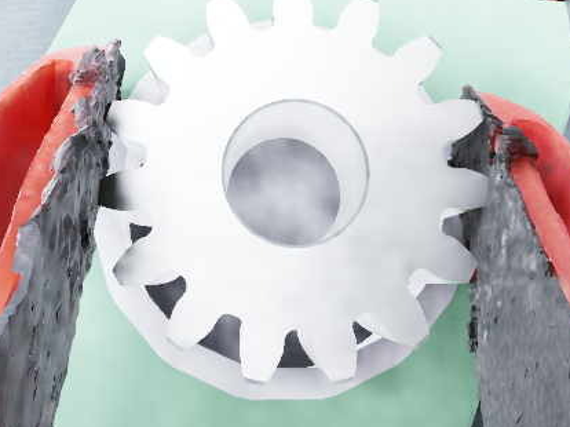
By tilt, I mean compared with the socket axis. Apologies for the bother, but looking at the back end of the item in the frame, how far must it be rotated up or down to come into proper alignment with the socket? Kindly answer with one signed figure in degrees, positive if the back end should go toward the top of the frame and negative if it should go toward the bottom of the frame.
+5°

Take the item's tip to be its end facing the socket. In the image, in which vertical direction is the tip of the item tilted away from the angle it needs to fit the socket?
Up
